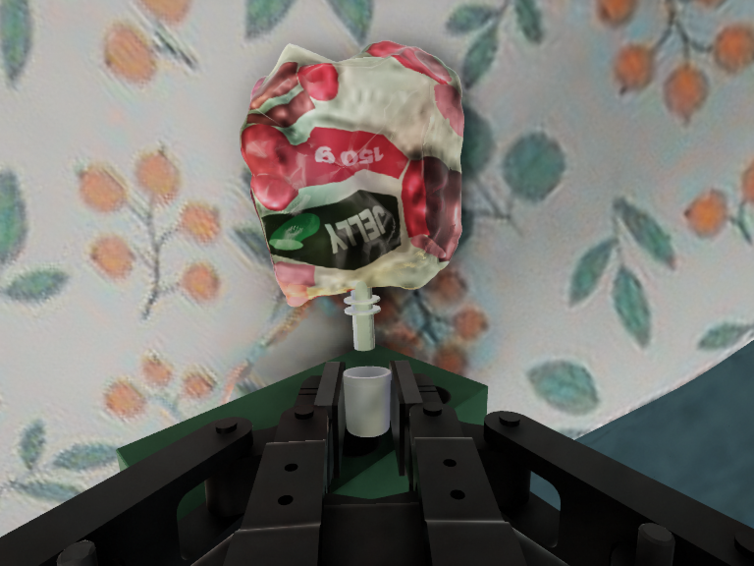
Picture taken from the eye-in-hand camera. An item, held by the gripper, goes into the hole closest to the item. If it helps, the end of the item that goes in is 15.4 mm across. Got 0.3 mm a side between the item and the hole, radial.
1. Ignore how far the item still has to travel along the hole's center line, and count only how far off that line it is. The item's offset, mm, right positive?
4 mm
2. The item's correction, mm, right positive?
-4 mm
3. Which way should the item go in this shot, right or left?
It should go left.
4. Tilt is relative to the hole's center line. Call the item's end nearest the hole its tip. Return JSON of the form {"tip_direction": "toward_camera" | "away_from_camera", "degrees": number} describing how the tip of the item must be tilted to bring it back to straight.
{"tip_direction": "away_from_camera", "degrees": 13}
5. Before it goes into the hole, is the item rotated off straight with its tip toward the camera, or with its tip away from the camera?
It's rotated with its tip toward the camera.
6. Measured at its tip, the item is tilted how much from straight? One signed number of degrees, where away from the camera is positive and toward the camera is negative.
-13°
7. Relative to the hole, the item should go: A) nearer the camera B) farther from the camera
A
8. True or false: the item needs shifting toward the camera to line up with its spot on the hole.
True
